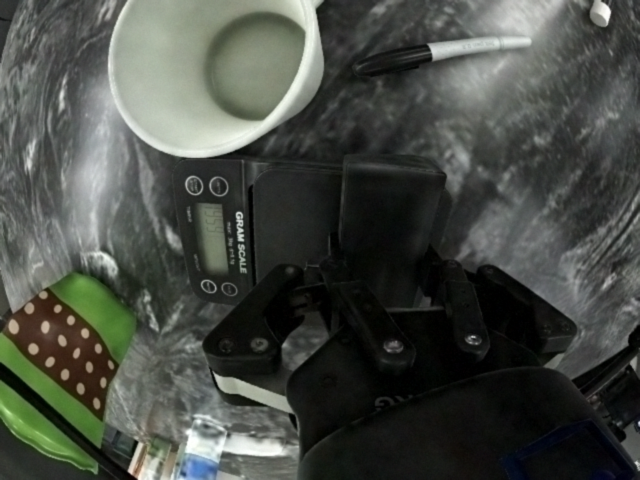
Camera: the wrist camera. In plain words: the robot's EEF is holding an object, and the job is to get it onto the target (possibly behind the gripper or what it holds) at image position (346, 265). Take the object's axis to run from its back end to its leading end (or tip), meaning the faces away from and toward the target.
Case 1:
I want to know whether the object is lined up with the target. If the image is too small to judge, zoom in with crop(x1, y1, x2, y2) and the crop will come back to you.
crop(190, 90, 580, 480)
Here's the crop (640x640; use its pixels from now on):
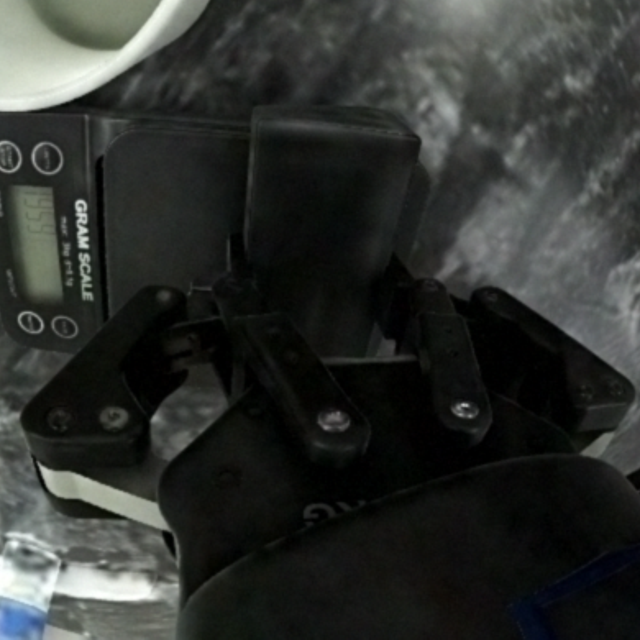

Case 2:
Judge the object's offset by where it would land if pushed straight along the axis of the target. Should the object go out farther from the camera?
Yes

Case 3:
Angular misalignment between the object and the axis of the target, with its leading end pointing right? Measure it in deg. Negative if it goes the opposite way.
-1

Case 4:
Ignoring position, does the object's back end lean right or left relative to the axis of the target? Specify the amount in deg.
right, 1°

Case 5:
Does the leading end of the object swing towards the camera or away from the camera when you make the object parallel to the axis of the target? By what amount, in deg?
away, 1°

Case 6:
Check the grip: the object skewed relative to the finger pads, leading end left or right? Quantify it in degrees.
0°

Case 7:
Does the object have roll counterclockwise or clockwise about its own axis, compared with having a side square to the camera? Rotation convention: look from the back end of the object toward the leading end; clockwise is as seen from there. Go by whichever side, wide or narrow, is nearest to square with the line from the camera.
clockwise

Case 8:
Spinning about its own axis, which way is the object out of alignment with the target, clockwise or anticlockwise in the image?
It's out anticlockwise.

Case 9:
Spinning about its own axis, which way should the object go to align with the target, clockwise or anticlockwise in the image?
It should go clockwise.
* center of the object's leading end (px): [302, 262]
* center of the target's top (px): [256, 288]
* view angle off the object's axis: 33°
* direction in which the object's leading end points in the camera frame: [0.02, -0.49, 0.87]
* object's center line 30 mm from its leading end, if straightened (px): [313, 309]
